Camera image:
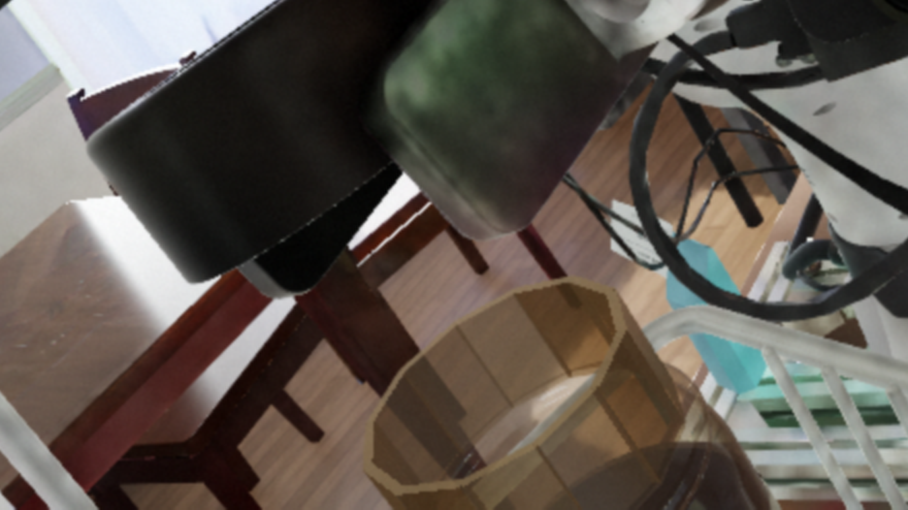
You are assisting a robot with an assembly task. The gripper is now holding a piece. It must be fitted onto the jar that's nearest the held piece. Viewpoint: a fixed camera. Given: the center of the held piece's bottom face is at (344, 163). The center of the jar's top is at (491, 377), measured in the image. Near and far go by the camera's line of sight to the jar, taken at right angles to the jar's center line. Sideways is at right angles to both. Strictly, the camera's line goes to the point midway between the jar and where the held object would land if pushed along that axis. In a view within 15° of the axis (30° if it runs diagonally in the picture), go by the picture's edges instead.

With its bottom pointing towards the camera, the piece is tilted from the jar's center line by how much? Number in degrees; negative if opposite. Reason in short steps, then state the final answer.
Bottom at (344, 163)
10 mm back along its center line: (292, 94)
If it were straight, that would be at (297, 94)
The difference has a component of 4.0 px away from the camera
At about 2.2 px/mm, that's 4.0 / 2.2 = 1.8 mm
Its tail end leans asin(1.8 / 10) = 10° that way, so its bottom points towards the camera
So: 10

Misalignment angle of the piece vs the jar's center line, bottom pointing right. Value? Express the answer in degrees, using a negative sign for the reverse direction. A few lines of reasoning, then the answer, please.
Bottom at (344, 163)
10 mm back along its center line: (292, 94)
If it were straight, that would be at (297, 94)
The difference has a component of 3.9 px left
At about 8.78 px/mm, that's 3.9 / 8.78 = 0.4 mm
Its tail end leans asin(0.4 / 10) = 2° that way, so its bottom points right
So: 2
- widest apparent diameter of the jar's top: 306 px
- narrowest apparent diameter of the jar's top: 147 px
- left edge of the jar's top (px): (364, 467)
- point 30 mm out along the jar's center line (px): (363, 192)
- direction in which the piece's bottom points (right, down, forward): [0.57, 0.80, 0.20]
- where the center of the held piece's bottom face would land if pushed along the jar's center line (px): (491, 377)
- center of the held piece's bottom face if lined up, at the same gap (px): (344, 163)
